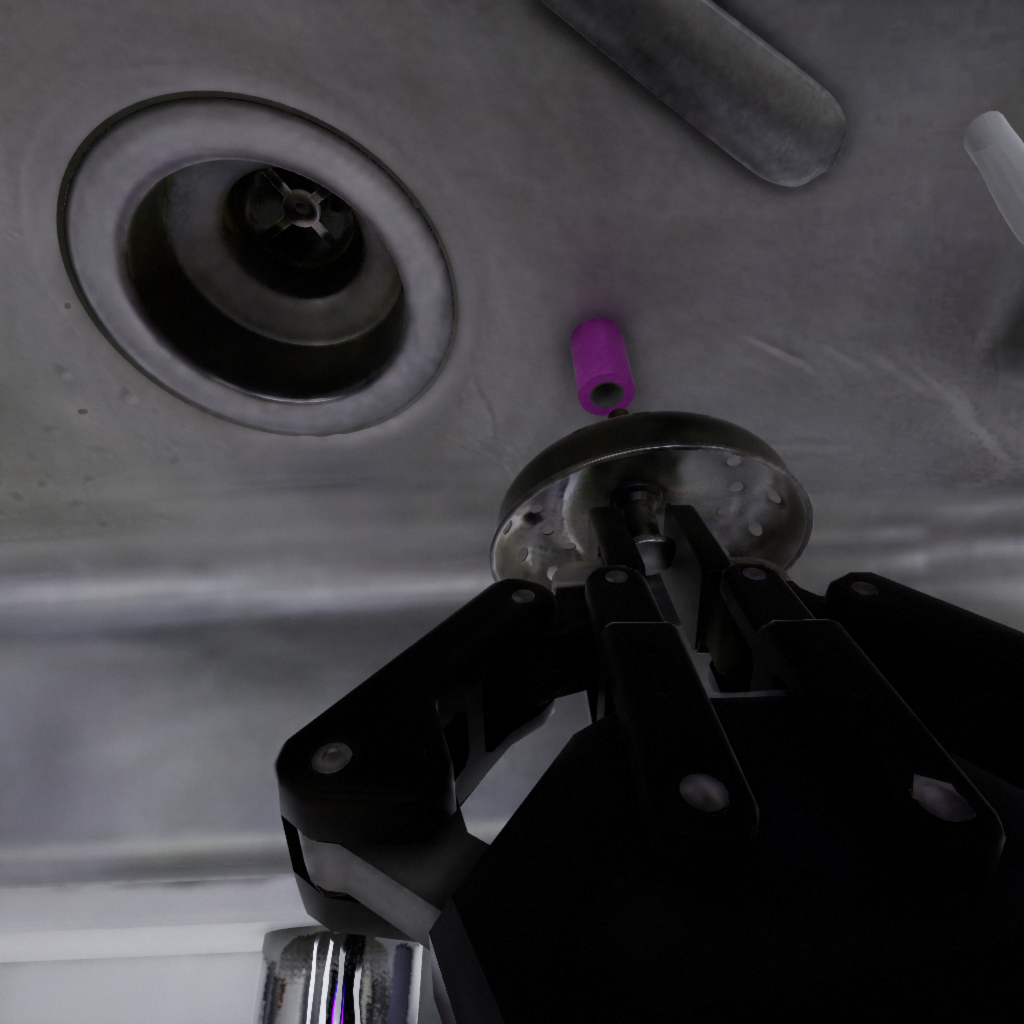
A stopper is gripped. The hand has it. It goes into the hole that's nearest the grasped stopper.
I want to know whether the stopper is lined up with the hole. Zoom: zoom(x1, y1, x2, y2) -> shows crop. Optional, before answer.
zoom(530, 360, 690, 520)
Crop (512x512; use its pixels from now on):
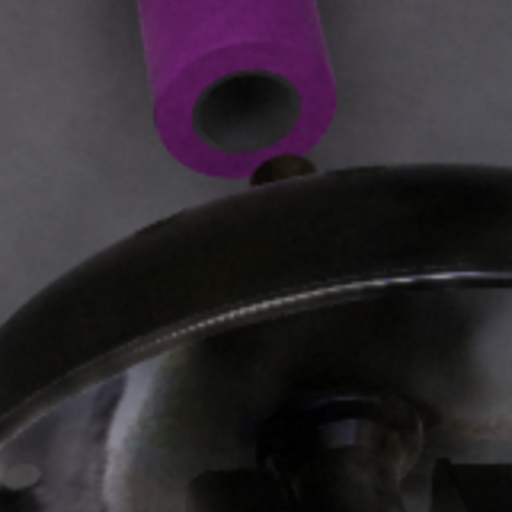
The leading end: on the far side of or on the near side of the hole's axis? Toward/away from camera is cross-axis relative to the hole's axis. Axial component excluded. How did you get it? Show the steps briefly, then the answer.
Leading end at (282, 174), hole at (245, 112)
Gap along the axis ≈ 5.6 mm
Pushed straight in, it lands at (274, 134)
Its miss has a component of 28.0 px to the far side
Scale that way ≈ 7.89 px/mm
Offset = 28.0 / 7.89 = 3.5 mm
=> Far side
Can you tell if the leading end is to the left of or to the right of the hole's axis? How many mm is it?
Right, 2.2 mm
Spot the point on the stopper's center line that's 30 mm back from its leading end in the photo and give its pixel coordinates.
(332, 417)
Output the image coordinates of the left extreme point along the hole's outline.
(199, 122)
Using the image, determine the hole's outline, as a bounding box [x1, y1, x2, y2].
[198, 75, 293, 147]
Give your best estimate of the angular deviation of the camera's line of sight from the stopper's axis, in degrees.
44°
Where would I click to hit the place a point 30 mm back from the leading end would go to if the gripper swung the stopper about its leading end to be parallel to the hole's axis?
(331, 417)
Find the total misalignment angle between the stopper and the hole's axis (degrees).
0°
